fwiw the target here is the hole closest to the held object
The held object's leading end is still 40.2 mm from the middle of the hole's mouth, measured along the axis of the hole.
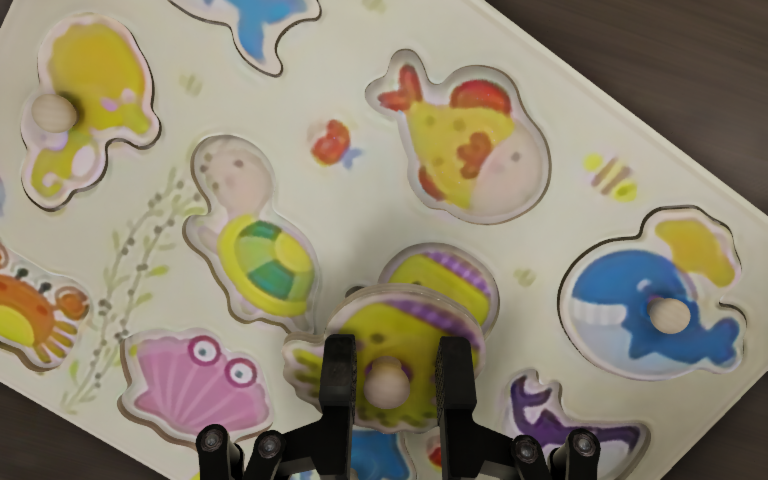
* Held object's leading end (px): [385, 364]
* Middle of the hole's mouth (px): [423, 320]
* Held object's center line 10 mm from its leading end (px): [385, 391]
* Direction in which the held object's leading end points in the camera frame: [0.01, -0.52, 0.85]
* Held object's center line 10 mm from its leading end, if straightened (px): [385, 382]
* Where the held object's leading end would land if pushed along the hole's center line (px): [387, 313]
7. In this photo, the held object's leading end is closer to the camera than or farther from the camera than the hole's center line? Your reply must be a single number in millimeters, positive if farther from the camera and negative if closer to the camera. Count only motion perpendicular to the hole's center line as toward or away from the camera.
-4
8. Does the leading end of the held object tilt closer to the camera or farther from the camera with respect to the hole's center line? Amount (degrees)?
18.3° closer
